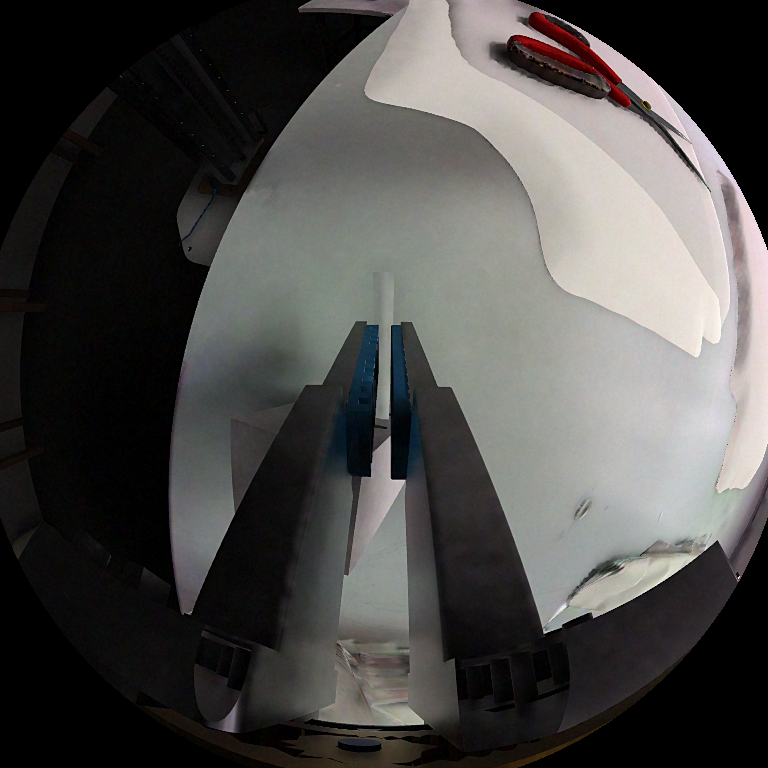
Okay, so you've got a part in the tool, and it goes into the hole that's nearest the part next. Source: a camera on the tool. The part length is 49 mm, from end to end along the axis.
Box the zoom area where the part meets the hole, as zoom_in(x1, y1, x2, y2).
zoom_in(320, 330, 430, 440)
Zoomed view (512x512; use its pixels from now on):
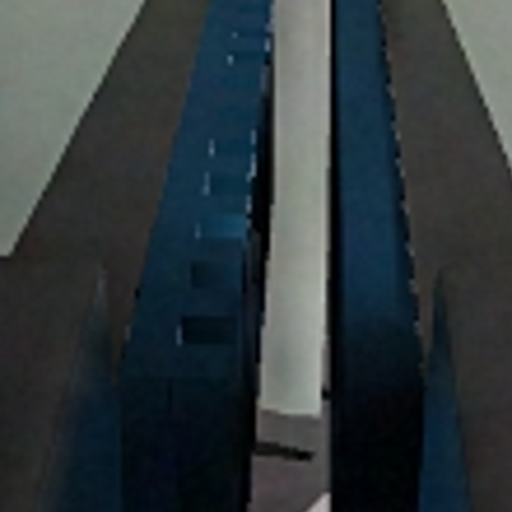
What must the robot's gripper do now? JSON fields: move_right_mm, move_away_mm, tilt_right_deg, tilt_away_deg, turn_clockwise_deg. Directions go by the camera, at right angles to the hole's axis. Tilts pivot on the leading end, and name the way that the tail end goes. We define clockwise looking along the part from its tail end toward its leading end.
{"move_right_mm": -2.0, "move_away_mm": -1.6, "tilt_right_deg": 8, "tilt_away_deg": 9, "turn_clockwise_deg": 0}
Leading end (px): (288, 411)
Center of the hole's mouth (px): (254, 446)
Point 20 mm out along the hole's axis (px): (294, 176)
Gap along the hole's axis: 2.6 mm
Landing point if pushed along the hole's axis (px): (282, 444)
